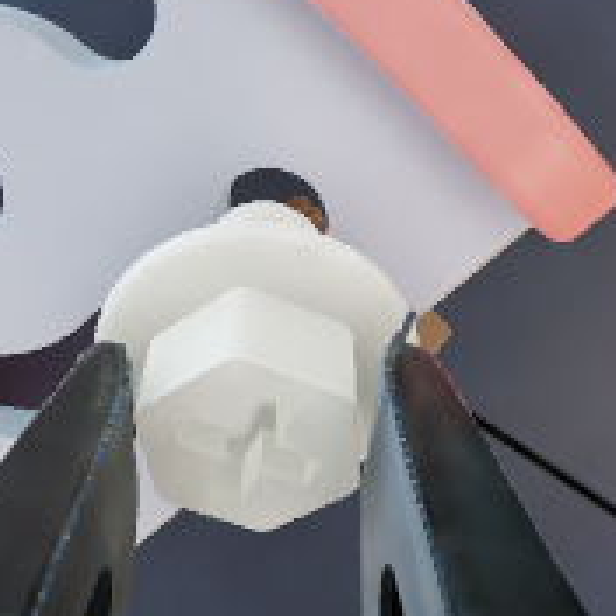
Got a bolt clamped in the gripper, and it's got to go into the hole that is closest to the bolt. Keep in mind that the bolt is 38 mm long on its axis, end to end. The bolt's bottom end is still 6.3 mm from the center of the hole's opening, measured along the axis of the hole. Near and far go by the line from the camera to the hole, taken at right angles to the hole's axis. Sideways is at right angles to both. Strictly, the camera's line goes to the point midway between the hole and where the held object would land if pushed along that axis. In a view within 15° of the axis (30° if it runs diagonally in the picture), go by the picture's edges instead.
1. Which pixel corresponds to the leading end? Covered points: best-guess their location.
x=262, y=241
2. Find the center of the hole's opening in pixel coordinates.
x=270, y=223
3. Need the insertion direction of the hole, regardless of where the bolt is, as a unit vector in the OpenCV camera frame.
[0.18, -0.52, 0.83]
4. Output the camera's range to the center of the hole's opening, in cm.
11.1 cm
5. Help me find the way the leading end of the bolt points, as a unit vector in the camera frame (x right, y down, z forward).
[0.04, -0.67, 0.74]
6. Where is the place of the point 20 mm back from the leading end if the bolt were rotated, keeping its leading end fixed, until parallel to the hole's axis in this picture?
x=227, y=304
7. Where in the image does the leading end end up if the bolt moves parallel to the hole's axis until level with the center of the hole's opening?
x=271, y=226
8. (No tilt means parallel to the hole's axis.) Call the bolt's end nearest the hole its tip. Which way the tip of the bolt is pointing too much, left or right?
It points too much to the left.
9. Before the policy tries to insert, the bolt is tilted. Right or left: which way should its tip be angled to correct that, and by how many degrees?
Right, 12.2 degrees
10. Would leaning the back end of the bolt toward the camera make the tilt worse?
No
